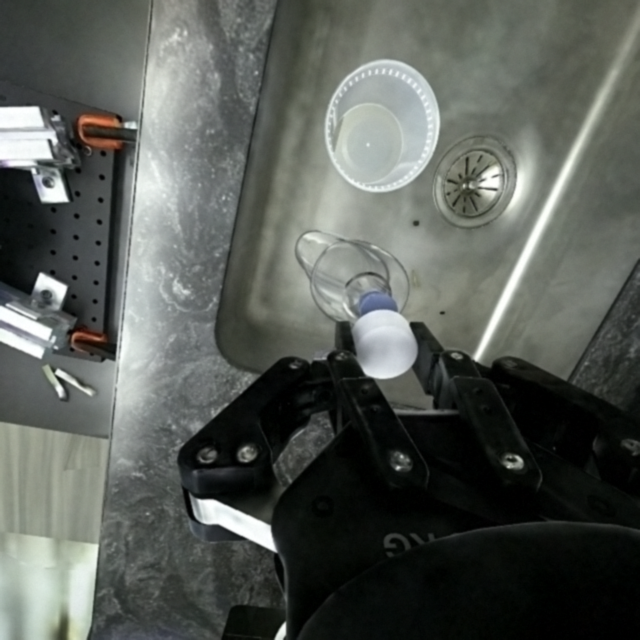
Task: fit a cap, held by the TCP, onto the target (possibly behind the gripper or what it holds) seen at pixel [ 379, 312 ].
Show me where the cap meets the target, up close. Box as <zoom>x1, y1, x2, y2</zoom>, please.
<zoom>310, 260, 430, 380</zoom>
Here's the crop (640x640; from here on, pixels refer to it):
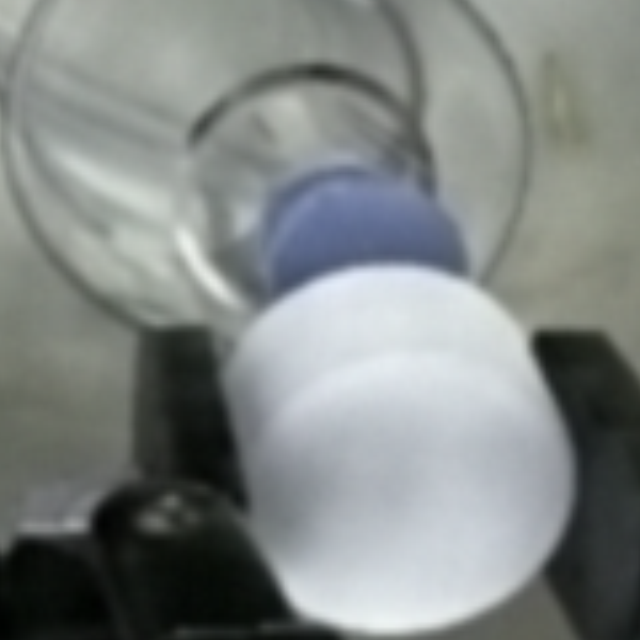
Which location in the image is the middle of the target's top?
(369, 280)
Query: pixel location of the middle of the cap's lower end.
(374, 404)
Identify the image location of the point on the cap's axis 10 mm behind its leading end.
(392, 459)
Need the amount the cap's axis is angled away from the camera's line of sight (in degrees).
34
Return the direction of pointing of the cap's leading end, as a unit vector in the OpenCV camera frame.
[0.00, -0.49, 0.87]
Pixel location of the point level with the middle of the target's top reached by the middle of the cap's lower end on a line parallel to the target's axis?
(363, 387)
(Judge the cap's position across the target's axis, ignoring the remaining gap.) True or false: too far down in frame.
True
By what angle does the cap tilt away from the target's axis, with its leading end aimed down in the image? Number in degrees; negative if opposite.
-10
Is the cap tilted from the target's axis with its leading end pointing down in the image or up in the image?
up
